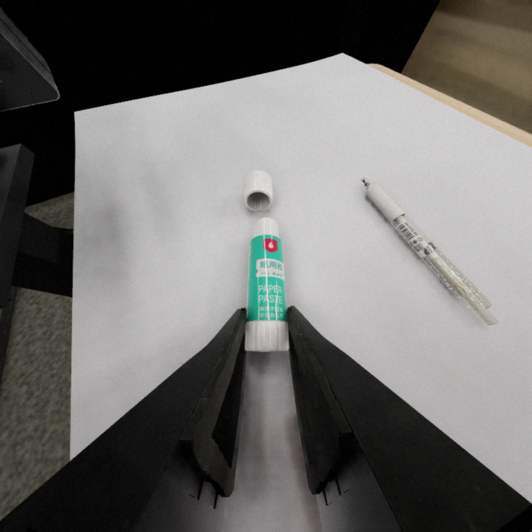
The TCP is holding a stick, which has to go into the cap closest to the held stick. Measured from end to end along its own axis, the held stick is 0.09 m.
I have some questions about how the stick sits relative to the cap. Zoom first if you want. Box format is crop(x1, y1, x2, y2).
crop(180, 130, 360, 310)
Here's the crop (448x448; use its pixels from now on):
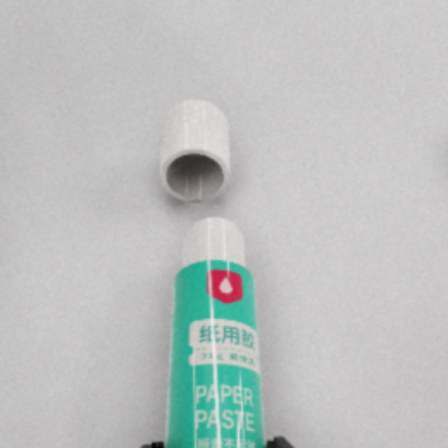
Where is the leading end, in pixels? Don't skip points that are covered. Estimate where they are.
(213, 236)
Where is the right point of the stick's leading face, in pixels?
(240, 236)
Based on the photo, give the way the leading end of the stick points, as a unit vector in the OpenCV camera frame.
[-0.01, -0.89, 0.45]
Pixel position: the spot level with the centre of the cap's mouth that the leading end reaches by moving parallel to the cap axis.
(213, 173)
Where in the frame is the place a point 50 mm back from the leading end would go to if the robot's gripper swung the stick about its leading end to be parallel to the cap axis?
(215, 382)
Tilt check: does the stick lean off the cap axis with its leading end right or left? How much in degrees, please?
Right, 0.2°
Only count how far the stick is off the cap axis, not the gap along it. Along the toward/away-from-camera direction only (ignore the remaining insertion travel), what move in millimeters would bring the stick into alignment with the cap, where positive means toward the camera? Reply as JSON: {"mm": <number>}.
{"mm": -2.4}
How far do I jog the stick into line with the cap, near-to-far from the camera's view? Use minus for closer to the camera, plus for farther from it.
+2.4 mm
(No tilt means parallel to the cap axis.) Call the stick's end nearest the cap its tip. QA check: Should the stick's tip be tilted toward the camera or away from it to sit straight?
The tip should be tilted 2.6° toward the camera.
